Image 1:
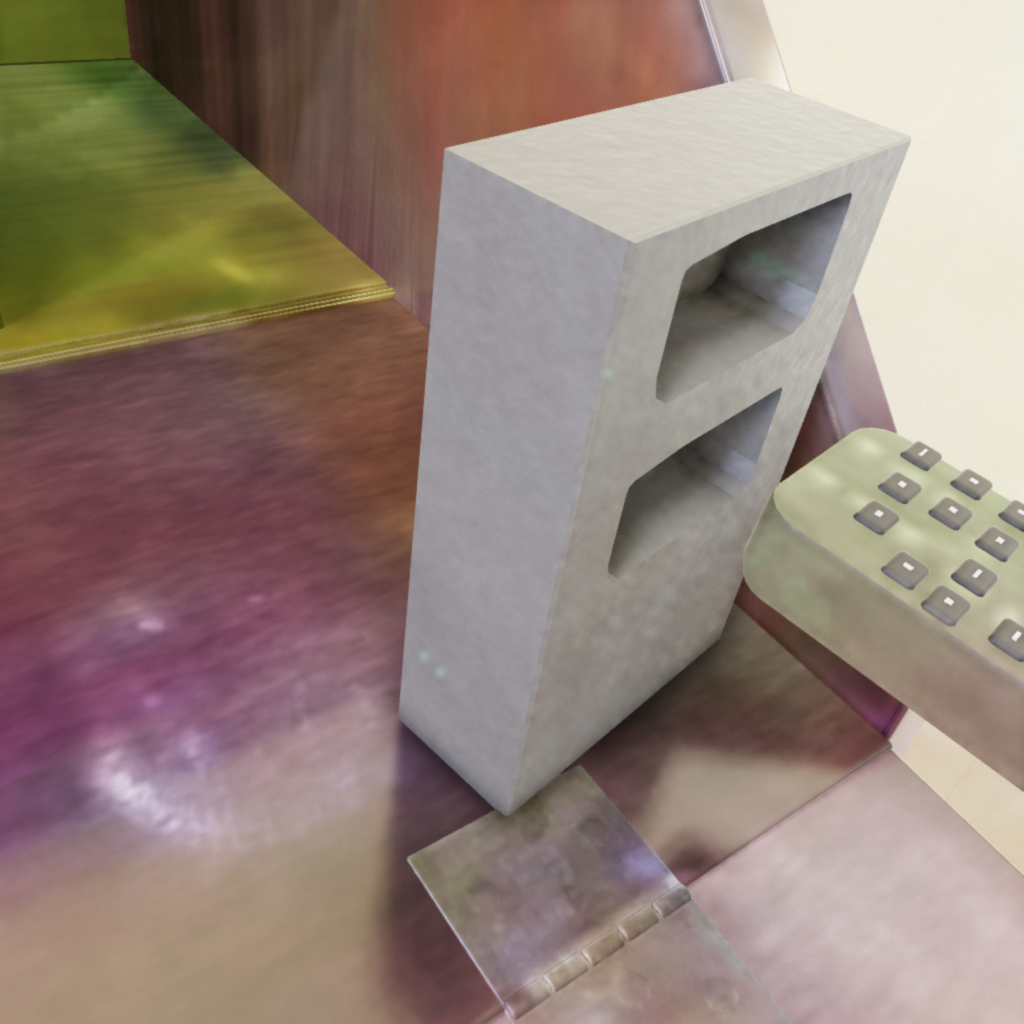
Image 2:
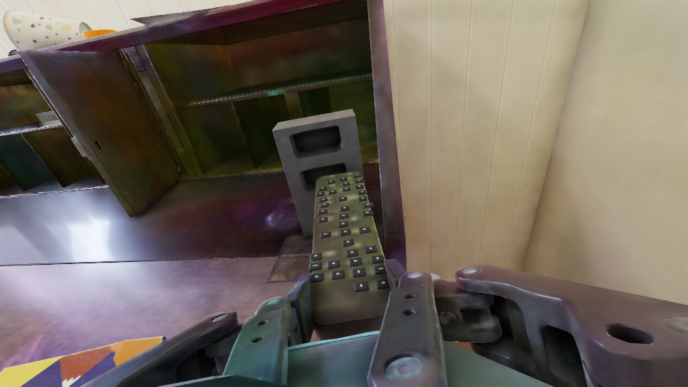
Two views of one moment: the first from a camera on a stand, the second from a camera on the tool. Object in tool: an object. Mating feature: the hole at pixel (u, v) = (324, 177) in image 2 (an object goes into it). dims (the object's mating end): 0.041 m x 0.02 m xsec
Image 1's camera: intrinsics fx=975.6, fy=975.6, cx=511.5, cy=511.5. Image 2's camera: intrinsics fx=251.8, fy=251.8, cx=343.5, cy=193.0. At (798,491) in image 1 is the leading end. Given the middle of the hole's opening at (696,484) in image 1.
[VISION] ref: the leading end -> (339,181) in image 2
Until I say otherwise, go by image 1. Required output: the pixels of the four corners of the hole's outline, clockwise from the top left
(630,478), (784,384), (747,488), (601,590)
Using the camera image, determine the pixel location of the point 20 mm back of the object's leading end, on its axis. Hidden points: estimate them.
(897,556)
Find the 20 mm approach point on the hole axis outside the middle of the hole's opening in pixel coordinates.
(793,545)
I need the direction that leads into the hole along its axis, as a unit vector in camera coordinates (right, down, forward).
[-0.71, -0.52, 0.47]
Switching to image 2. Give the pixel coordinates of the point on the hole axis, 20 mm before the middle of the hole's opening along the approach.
(324,187)
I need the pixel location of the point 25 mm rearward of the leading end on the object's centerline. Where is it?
(341,195)
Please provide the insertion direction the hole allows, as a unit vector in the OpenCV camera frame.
[-0.06, -0.47, 0.88]
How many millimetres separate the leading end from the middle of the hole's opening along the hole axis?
12 mm
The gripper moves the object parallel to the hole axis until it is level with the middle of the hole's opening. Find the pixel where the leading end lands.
(338,176)
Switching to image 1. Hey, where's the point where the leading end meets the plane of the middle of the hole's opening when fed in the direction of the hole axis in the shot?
(740,457)
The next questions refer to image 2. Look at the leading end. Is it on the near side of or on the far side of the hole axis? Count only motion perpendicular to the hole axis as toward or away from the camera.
near side
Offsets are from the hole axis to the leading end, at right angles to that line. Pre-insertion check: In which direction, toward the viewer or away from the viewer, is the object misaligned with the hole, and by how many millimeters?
Toward the viewer, 1 mm
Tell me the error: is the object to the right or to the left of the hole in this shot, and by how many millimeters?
To the right, 14 millimeters
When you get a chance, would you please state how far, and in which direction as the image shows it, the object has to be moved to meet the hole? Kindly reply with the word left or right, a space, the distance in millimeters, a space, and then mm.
left 14 mm
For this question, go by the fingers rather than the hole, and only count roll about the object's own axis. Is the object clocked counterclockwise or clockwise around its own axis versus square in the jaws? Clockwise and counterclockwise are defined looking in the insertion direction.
clockwise
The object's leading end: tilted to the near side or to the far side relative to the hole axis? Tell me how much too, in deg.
3 deg to the near side
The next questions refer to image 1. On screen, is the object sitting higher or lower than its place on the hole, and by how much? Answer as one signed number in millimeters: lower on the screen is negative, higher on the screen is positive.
+8 mm
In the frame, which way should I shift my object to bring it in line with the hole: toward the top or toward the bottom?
bottom
